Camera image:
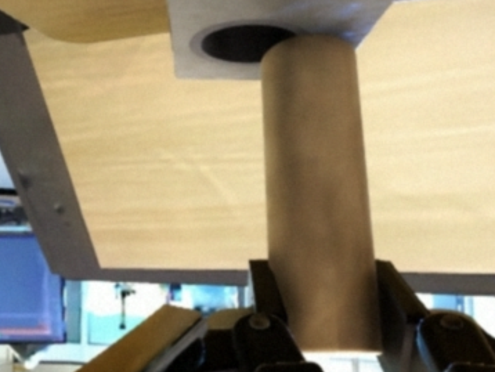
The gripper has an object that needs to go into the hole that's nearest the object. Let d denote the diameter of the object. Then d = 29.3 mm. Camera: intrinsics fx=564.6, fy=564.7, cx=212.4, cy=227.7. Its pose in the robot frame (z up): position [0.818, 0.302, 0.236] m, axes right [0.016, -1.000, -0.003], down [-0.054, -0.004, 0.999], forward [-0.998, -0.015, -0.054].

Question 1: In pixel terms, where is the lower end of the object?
(307, 61)
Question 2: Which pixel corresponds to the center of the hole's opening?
(251, 45)
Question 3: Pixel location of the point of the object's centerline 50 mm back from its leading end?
(317, 213)
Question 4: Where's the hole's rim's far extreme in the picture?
(253, 62)
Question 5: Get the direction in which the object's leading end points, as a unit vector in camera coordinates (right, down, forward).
[-0.01, -0.96, 0.28]
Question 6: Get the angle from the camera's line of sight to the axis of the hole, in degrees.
69°
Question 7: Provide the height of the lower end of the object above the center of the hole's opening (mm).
3.3 mm
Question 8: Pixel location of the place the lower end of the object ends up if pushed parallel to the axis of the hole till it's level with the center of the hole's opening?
(307, 50)
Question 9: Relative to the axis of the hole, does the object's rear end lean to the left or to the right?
Right
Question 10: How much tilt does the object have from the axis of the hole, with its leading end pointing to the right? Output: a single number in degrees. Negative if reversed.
-2
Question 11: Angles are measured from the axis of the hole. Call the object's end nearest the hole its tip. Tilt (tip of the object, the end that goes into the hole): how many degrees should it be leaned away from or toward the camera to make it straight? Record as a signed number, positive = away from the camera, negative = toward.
-13°
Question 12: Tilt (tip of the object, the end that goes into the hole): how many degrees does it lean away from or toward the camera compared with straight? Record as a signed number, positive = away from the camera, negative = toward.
13°
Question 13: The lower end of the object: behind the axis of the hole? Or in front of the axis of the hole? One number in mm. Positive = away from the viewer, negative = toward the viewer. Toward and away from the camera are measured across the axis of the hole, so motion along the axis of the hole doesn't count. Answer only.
6.3
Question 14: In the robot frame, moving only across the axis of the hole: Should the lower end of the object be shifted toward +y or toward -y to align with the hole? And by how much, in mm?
+y, 18.0 mm
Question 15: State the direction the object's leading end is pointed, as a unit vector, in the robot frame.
[-0.23, 0.01, -0.97]
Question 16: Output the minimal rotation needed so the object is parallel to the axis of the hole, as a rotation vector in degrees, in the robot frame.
[-1, -13, 0]
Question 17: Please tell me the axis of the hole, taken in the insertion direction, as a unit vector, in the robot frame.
[0.00, 0.00, -1.00]
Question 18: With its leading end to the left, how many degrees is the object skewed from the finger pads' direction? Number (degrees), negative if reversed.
1
